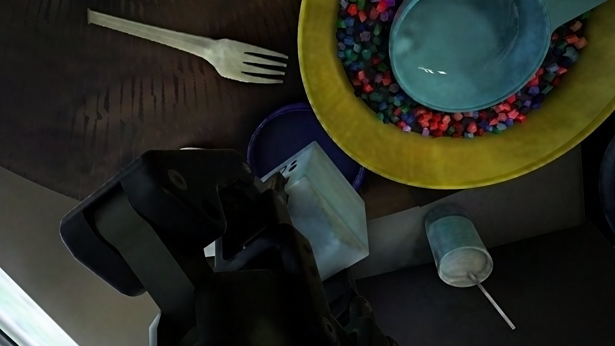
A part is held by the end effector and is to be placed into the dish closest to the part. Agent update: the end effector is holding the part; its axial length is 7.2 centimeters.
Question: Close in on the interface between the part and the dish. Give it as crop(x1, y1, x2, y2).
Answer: crop(130, 0, 470, 340)
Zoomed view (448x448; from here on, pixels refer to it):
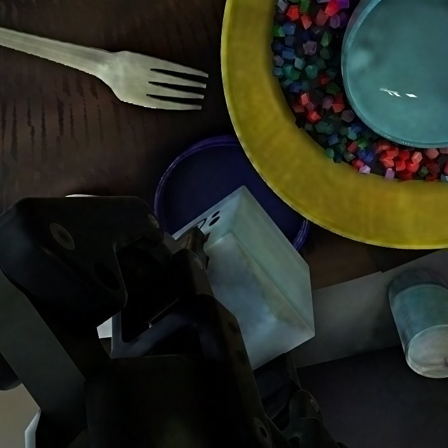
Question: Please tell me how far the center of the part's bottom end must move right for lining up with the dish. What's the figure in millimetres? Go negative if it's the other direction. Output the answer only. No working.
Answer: -5.1
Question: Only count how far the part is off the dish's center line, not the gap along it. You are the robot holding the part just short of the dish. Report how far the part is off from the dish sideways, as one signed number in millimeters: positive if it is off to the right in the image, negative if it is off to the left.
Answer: +5.1 mm
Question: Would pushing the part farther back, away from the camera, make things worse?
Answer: No
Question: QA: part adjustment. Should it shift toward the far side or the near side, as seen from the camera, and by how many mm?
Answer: Far side, 17.4 mm
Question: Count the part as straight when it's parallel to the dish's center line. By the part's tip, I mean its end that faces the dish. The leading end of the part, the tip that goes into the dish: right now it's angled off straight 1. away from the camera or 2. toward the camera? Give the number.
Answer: 1
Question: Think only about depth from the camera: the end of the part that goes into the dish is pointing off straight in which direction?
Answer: Away from the camera
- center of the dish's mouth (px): [231, 216]
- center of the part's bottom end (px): [232, 255]
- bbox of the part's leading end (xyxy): [156, 182, 309, 321]
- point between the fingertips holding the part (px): [221, 295]
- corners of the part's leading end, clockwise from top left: [156, 245], [244, 182], [309, 266], [221, 321]
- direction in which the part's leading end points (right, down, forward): [0.10, -0.35, 0.93]
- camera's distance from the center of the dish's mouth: 29.0 cm
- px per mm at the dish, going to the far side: 1.5
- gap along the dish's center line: 68.7 mm
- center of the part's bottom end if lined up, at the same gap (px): [214, 283]
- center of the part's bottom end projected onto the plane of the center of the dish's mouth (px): [245, 192]
